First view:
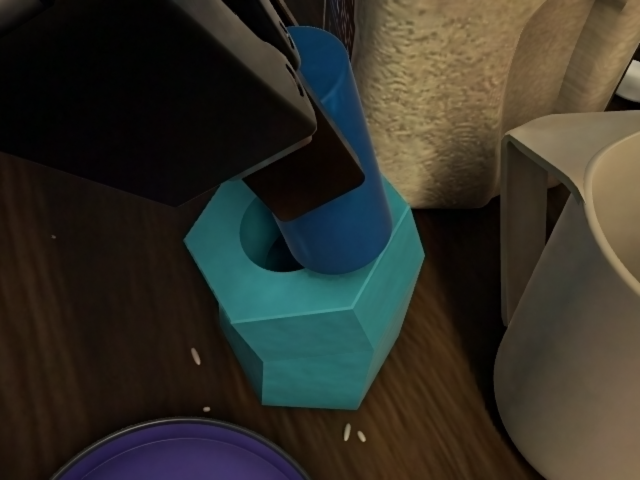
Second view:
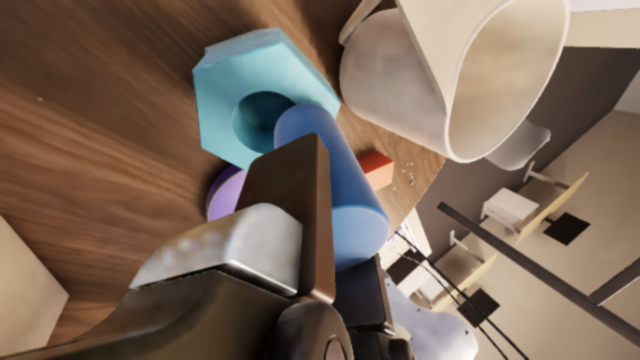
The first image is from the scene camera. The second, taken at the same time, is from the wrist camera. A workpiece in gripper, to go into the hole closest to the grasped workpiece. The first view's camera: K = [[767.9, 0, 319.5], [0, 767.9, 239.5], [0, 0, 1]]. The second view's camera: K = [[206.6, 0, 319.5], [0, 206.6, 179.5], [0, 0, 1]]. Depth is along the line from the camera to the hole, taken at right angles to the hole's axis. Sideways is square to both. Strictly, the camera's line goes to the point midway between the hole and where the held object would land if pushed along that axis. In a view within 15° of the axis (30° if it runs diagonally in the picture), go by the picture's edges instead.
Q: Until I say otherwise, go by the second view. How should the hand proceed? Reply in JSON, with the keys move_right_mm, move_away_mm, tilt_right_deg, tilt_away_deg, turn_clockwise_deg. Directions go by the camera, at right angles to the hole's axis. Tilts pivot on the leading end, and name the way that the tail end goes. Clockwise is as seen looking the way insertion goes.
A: {"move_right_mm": -16.4, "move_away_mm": -3.4, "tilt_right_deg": -1, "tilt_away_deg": 4, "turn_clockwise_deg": 0}
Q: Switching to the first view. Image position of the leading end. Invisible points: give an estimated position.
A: [340, 230]
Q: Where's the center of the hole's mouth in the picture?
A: [292, 223]
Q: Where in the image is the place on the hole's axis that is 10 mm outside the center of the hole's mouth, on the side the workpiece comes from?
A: [281, 203]
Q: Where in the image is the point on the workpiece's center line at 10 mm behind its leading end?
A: [332, 209]
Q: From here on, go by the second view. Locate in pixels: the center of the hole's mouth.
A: [269, 126]
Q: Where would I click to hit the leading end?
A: [306, 134]
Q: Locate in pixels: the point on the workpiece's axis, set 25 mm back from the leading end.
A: [314, 165]
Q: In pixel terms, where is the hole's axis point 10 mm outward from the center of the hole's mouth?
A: [269, 138]
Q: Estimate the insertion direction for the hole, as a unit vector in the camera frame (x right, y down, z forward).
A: [-0.17, -0.69, 0.70]
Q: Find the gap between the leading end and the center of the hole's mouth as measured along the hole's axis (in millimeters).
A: 3.6
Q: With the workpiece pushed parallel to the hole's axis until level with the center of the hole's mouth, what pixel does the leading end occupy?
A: [305, 130]
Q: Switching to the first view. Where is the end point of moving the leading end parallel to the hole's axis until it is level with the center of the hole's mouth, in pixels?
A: [343, 237]
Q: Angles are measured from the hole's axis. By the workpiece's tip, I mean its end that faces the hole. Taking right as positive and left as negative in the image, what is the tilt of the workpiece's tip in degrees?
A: -3°
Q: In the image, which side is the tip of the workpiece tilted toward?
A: Left
